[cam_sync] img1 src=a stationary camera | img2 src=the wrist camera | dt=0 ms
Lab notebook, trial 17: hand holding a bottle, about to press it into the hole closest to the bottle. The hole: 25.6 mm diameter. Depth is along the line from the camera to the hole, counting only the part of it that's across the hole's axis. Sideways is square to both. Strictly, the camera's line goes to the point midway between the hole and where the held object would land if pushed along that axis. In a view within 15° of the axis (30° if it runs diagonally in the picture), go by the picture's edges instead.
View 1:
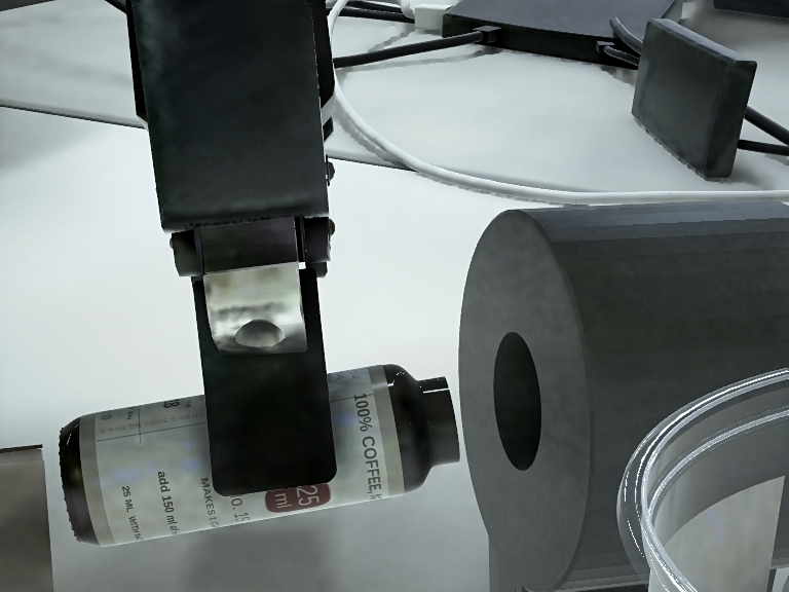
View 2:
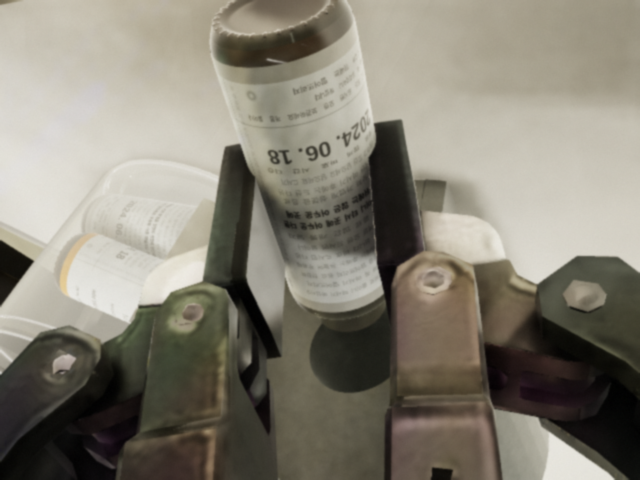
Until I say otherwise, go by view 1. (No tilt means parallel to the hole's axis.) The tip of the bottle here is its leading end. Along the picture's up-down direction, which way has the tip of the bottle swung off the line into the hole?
Upward

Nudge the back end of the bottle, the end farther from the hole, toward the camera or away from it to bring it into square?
Toward the camera

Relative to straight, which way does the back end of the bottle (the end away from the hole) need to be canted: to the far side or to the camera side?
Camera side

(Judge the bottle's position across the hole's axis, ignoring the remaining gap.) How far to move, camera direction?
3 mm toward the camera.

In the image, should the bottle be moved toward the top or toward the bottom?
Top

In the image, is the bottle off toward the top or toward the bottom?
Bottom

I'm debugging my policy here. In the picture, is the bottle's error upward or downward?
Downward
